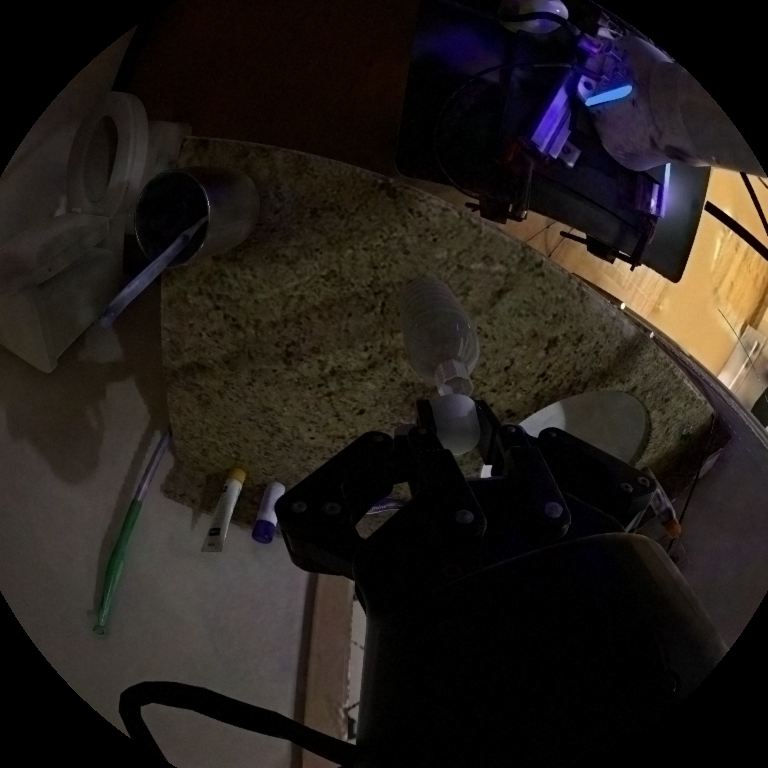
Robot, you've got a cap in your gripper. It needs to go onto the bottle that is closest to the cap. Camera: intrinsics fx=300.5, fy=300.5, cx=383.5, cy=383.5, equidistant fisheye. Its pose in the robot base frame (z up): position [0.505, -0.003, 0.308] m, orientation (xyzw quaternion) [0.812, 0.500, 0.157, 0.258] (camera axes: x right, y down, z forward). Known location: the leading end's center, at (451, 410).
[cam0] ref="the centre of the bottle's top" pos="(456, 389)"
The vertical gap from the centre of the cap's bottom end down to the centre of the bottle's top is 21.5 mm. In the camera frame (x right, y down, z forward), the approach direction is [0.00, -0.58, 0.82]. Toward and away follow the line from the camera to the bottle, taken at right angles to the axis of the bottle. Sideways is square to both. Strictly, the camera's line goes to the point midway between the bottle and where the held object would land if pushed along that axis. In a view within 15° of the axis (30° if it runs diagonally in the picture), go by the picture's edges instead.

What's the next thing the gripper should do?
Tilt the cap's tail end 4° to the right and 8° nearer to the camera, pivoting on its leading end. Shift the cap 7 mm to the right and 4 mm further from the camera. Then guide it straight on.
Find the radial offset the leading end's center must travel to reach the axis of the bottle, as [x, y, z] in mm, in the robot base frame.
[4.5, 6.2, 0.0]
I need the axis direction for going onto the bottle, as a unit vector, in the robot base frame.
[0.00, 0.00, -1.00]
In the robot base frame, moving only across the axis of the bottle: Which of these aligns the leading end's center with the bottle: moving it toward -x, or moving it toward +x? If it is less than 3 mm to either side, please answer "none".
+x
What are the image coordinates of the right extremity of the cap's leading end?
(475, 404)
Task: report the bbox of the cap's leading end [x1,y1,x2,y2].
[425, 393, 475, 426]
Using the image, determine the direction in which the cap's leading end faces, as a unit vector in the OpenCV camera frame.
[0.02, -0.70, 0.71]
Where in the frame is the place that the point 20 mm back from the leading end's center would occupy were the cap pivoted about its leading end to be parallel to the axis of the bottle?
(457, 435)
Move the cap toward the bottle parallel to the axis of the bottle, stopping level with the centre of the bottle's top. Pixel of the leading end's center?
(445, 388)
